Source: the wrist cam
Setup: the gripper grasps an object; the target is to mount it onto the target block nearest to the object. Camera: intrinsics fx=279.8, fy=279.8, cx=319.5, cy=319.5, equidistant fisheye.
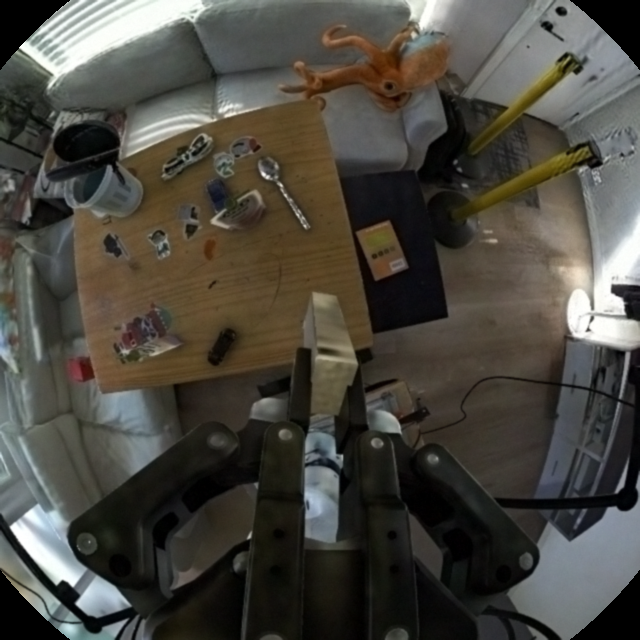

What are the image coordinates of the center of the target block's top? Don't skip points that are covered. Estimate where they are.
(319, 312)

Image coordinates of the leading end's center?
(319, 312)

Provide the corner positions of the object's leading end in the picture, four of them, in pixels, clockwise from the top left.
(311, 291), (336, 295), (327, 333), (303, 329)

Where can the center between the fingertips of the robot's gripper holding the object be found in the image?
(324, 368)

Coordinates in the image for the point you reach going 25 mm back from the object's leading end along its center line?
(322, 331)

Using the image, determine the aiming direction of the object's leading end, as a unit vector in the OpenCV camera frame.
[-0.05, -0.40, 0.91]

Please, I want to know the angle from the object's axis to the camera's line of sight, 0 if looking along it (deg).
23

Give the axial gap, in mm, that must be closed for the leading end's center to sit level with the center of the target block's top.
Can't tell exactly when looking along the axis: roughly 0 to 18 mm. A look from the side would help.

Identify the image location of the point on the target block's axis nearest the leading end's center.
(319, 312)

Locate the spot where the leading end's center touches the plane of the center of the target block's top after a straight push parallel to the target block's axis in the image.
(319, 312)

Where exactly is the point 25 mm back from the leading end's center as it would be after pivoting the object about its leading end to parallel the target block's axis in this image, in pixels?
(320, 315)

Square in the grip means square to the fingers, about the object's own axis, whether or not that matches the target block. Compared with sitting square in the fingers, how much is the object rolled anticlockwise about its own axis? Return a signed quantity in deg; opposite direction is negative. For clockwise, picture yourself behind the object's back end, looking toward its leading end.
-1

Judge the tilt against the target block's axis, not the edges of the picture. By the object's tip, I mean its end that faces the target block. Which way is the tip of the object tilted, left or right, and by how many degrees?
Left, 2 degrees

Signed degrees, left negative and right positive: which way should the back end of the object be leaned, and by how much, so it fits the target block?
-2°

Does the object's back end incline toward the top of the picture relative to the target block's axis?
No

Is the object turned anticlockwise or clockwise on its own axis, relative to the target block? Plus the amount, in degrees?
5° anticlockwise
